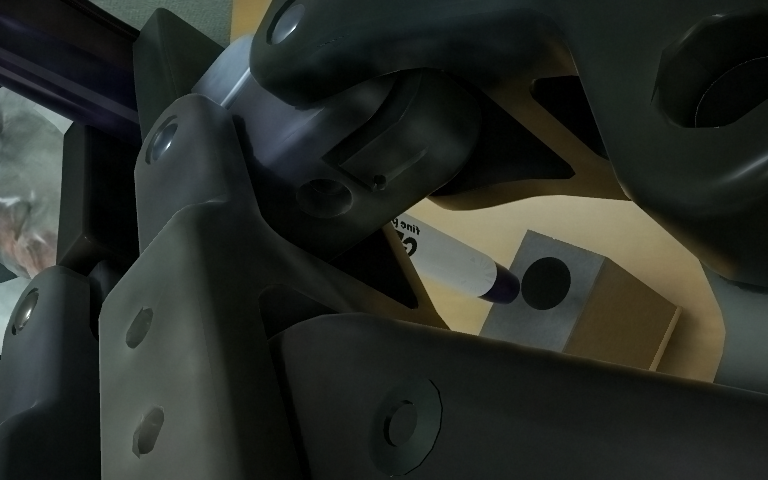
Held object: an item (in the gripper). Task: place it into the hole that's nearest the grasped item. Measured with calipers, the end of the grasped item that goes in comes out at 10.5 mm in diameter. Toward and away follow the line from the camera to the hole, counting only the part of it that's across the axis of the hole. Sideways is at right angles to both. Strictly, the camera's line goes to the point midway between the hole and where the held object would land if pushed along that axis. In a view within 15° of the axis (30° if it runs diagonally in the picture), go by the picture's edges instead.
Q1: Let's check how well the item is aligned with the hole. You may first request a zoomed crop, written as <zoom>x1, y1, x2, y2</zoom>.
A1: <zoom>390, 190, 620, 420</zoom>
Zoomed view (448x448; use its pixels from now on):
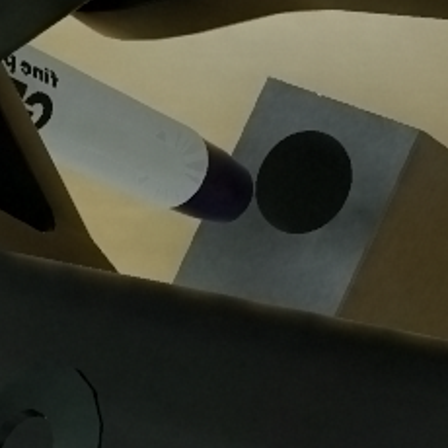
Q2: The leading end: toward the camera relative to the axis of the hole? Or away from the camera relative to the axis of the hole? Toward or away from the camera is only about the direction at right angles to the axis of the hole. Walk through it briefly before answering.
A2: Leading end at (233, 196), hole at (302, 181)
Gap along the axis ≈ 9.4 mm
Pushed straight in, it lands at (269, 215)
Its miss has a component of 12.1 px away from the camera
Scale that way ≈ 6.51 px/mm
Offset = 12.1 / 6.51 = 1.9 mm
Answer: away
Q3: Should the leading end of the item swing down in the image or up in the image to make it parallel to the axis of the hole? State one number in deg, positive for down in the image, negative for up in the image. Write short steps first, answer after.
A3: Leading end at (233, 196)
30 mm back along its center line: (96, 129)
If it were straight, that would be at (98, 124)
The difference has a component of 5.3 px down in the image
At about 8.8 px/mm, that's 5.3 / 8.8 = 0.6 mm
Its back end leans asin(0.6 / 30) = 1° that way, so its leading end points up in the image
Answer: 1
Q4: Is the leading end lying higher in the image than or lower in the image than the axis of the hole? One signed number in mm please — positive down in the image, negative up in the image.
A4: 6.0
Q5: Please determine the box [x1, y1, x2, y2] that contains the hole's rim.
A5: [255, 130, 351, 233]
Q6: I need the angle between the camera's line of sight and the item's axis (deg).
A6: 35°
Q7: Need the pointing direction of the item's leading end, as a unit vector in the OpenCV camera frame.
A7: [0.63, 0.30, 0.71]
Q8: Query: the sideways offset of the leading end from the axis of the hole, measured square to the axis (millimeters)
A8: 6.3 mm
